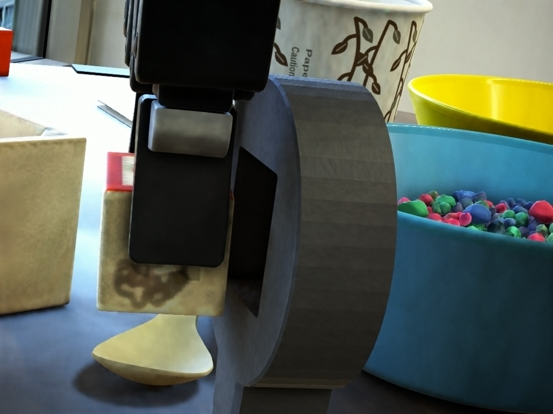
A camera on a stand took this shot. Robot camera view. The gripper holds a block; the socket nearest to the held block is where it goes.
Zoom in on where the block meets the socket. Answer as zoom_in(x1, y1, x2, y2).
zoom_in(30, 60, 350, 380)
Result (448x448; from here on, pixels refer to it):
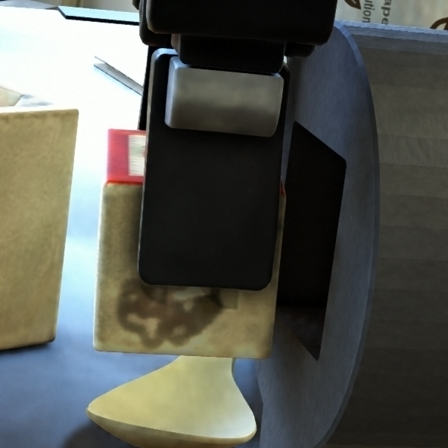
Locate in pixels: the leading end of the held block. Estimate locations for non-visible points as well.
(272, 246)
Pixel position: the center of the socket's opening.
(305, 237)
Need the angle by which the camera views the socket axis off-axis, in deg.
74°
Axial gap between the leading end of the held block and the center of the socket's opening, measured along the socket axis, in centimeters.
0.44 cm
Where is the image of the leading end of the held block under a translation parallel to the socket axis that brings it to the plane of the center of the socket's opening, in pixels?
(297, 248)
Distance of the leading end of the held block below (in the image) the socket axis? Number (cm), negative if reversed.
0.20
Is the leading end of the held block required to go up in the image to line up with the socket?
yes
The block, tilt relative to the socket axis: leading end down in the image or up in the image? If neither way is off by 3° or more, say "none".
none
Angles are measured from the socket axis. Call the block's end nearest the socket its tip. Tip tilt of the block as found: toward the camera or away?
As found, the tip is tilted 10° toward the camera.
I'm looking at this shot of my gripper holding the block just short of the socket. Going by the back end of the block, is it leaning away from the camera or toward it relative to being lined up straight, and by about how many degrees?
Away from the camera, 10°
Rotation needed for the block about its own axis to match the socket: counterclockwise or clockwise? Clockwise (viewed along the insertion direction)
counterclockwise
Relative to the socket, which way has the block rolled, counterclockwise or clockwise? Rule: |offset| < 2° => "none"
clockwise
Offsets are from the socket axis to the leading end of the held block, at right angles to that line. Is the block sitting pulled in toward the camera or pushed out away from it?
Pushed out away from the camera, 4.8 mm.
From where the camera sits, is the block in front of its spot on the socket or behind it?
behind
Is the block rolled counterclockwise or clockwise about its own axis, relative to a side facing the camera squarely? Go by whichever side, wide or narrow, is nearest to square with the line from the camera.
clockwise
